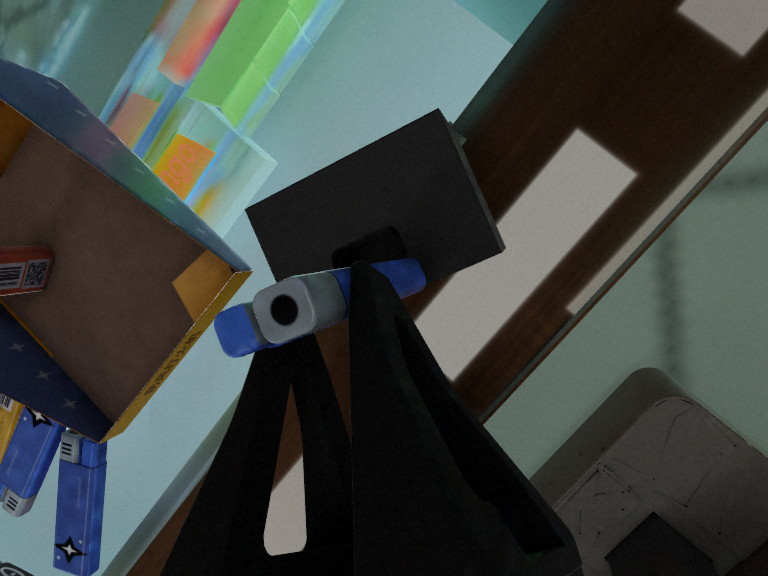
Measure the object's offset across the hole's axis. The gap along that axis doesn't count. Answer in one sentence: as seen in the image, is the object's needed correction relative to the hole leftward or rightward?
Its needed correction is leftward.
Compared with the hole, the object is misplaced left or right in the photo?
Right
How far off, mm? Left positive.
-11 mm
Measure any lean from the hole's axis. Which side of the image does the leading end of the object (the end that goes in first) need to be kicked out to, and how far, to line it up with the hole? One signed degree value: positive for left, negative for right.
5°
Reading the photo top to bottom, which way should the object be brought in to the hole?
Toward the top
